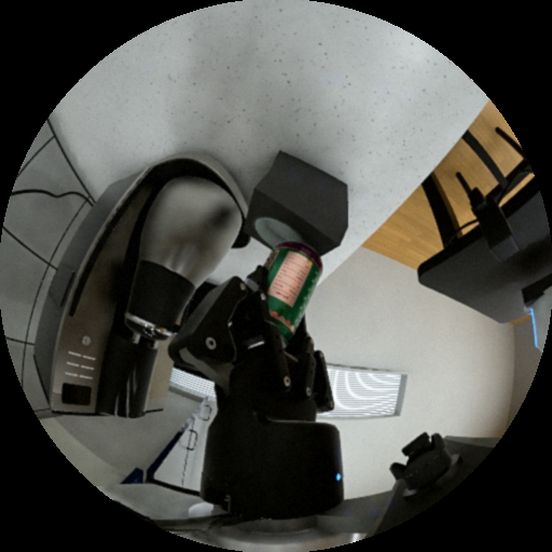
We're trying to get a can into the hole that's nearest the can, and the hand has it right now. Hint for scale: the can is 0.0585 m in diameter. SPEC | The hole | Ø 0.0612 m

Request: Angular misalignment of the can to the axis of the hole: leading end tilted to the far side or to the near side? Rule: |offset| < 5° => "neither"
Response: Far side
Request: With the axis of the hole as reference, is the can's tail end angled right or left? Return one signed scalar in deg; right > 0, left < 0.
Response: +1
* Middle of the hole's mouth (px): (278, 237)
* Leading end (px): (299, 257)
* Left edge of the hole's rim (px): (255, 223)
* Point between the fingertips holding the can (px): (277, 289)
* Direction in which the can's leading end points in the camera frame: [0.42, -0.75, 0.51]
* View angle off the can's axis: 52°
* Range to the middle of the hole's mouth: 21.4 cm
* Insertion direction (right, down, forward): [0.49, -0.82, 0.29]
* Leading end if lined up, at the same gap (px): (273, 244)
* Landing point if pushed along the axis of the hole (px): (303, 250)
